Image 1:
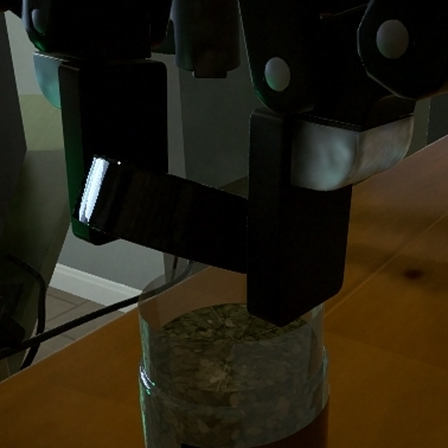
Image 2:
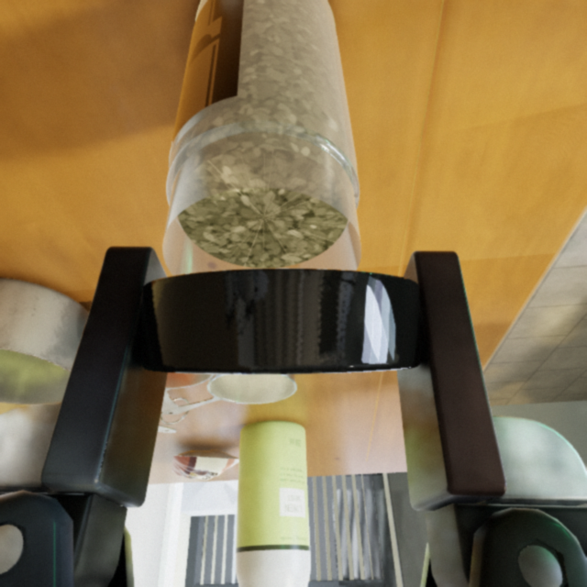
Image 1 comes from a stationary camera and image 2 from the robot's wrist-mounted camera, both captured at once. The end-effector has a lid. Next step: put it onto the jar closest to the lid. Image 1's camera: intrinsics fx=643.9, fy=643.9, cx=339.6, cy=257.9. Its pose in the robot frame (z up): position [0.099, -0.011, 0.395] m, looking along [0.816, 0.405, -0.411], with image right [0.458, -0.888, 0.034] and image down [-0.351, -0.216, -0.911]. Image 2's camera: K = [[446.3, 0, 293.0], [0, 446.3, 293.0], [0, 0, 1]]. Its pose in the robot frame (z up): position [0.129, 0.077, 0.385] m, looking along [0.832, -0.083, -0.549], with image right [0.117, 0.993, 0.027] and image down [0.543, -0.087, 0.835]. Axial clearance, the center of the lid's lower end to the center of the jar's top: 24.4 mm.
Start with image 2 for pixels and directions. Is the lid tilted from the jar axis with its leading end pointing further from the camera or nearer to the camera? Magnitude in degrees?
27° nearer
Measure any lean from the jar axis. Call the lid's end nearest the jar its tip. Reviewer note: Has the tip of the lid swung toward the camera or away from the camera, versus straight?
The tip has swung 27° toward the camera.
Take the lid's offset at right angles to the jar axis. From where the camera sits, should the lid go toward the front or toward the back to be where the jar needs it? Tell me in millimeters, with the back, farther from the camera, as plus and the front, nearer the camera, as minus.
+8 mm
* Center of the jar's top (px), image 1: [234, 342]
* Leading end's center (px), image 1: [189, 248]
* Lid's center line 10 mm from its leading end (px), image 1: [203, 200]
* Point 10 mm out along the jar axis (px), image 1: [233, 302]
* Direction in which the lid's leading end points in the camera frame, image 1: [-0.29, 0.96, 0.03]
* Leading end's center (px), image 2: [282, 290]
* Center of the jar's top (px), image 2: [264, 217]
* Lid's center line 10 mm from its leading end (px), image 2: [282, 349]
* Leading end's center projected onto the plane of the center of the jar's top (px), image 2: [280, 189]
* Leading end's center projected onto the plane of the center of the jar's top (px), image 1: [196, 352]
